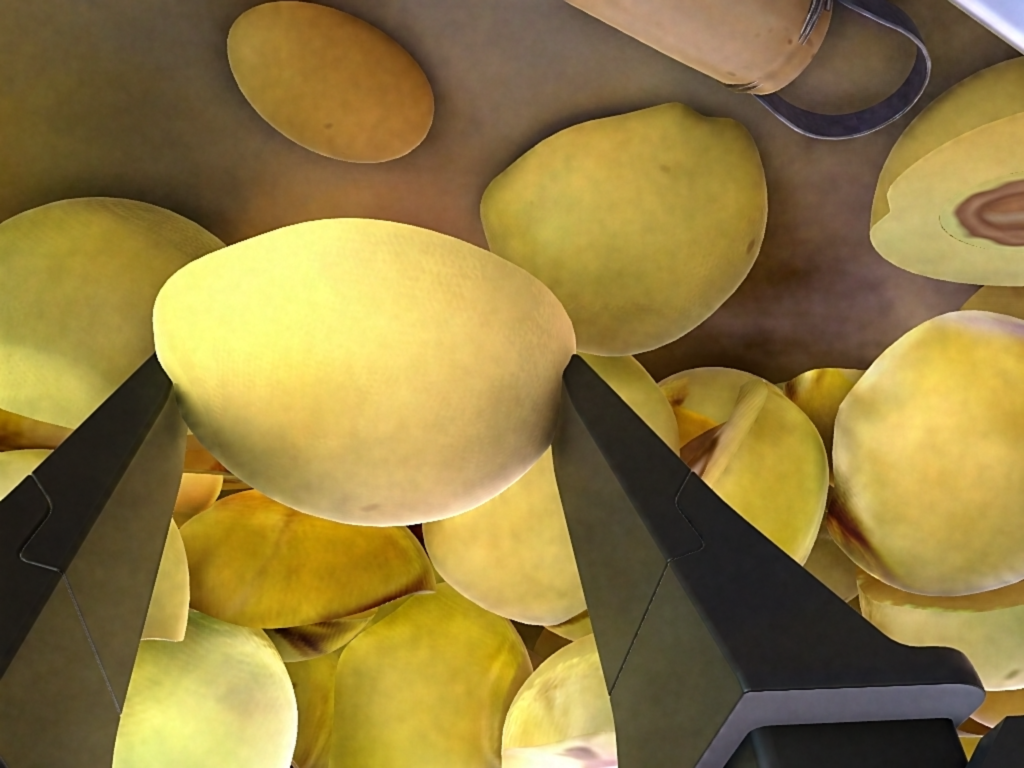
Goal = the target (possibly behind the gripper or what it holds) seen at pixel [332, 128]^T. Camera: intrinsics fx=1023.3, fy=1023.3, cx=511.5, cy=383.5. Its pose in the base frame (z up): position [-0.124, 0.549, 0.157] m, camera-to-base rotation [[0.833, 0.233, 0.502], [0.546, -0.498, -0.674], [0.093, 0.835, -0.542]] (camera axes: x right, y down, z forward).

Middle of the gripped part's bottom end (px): (375, 345)
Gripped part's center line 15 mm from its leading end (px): (378, 426)
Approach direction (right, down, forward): [-0.09, -0.84, 0.54]

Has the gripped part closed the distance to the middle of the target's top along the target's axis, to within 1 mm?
No
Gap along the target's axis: 43.2 mm
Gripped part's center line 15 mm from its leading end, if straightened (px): (377, 424)
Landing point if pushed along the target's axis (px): (370, 156)

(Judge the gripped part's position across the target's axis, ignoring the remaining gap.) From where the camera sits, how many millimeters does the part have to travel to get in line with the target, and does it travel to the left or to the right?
6.8 mm, to the left

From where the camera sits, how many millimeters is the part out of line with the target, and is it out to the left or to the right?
6.8 mm, to the right

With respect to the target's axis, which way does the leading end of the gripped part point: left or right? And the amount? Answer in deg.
0°

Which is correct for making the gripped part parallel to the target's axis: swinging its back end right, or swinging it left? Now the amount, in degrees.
0°

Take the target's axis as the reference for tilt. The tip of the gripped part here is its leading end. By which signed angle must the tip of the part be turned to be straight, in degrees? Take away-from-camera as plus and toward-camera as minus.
+3°

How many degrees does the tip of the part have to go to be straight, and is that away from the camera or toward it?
3°, away from the camera

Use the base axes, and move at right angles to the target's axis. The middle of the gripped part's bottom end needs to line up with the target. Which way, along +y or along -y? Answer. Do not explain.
+y

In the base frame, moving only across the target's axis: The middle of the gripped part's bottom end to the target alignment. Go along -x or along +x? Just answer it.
-x

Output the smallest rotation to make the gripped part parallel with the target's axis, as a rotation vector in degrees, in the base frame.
[-2, -2, 0]

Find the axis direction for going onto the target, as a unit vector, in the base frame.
[0.00, 0.00, -1.00]

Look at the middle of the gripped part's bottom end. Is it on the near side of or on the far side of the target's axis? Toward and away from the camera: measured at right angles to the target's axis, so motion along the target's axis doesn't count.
Far side

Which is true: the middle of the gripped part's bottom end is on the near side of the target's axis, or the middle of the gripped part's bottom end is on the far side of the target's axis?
Far side
